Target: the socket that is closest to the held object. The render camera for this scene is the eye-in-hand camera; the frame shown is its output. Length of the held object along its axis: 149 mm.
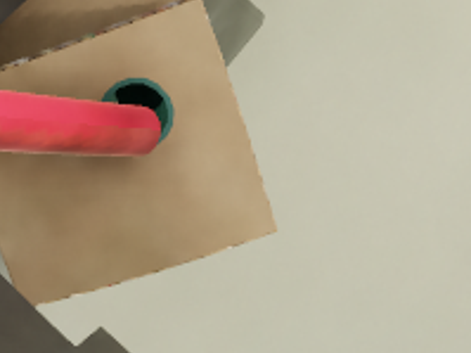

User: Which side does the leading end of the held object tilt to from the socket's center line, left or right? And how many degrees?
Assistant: Right, 33°
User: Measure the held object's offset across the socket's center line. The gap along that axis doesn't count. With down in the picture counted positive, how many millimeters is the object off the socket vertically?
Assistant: 2.6 mm
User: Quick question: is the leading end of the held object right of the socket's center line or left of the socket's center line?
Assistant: Right
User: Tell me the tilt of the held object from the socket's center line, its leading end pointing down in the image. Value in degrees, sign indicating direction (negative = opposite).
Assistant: 11
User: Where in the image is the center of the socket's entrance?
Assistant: [136, 114]
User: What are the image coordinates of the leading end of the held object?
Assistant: [139, 131]
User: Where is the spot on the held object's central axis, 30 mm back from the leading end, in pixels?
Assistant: [36, 123]
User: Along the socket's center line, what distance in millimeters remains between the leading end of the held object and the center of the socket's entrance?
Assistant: Hard to tell when looking along the axis: roughly 1 to 17 mm. A side view would help.
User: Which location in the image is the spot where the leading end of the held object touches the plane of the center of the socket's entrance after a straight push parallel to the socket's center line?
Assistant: [139, 127]
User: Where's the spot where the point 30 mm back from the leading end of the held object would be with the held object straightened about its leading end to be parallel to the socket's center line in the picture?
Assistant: [134, 167]
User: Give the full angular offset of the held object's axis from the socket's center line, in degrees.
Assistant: 35°
